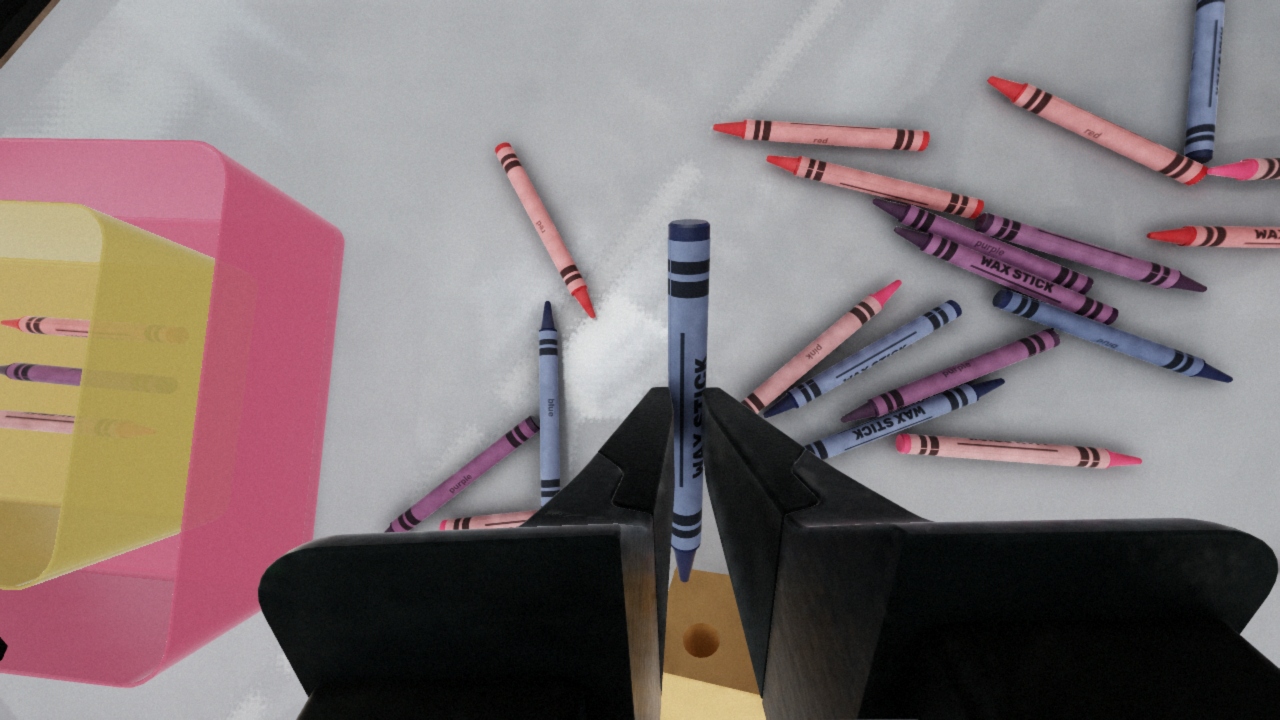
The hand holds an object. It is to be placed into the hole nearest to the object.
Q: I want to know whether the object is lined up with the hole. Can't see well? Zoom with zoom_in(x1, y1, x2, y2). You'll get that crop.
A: zoom_in(590, 430, 840, 680)
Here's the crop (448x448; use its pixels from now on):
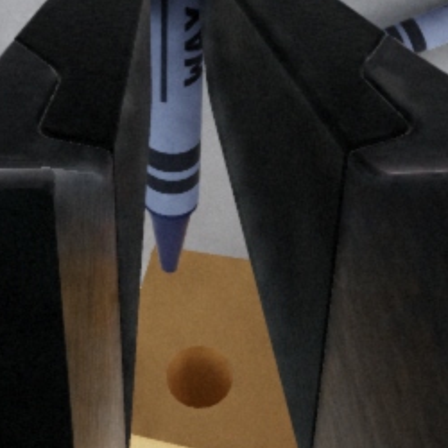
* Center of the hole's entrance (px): (199, 376)
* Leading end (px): (169, 268)
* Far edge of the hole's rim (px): (194, 346)
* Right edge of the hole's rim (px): (232, 371)
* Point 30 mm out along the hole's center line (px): (177, 233)
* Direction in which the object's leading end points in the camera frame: [0.03, 0.91, 0.40]
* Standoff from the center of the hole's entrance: 1.90 cm
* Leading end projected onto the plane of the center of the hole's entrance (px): (183, 354)
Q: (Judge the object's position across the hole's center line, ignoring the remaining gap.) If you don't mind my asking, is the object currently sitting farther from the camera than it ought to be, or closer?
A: farther
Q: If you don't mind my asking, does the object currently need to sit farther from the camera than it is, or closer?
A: closer
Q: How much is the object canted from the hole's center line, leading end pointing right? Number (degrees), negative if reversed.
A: -7
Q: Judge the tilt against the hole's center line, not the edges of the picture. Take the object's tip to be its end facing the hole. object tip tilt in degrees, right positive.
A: -7
